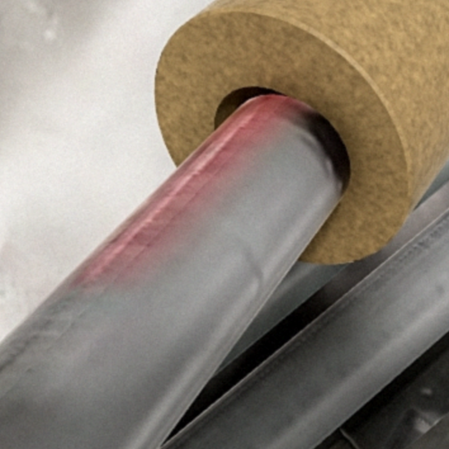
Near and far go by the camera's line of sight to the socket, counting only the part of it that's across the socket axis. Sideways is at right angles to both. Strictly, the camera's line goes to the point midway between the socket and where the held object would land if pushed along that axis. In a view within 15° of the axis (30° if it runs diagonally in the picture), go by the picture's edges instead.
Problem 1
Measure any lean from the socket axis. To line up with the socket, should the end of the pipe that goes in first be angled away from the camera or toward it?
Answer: toward
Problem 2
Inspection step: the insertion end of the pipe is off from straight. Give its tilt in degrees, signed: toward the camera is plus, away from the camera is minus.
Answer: -4°
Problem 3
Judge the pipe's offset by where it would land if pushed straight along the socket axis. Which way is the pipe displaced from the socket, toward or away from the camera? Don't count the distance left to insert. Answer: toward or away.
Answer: toward
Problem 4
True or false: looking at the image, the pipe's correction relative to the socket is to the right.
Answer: False
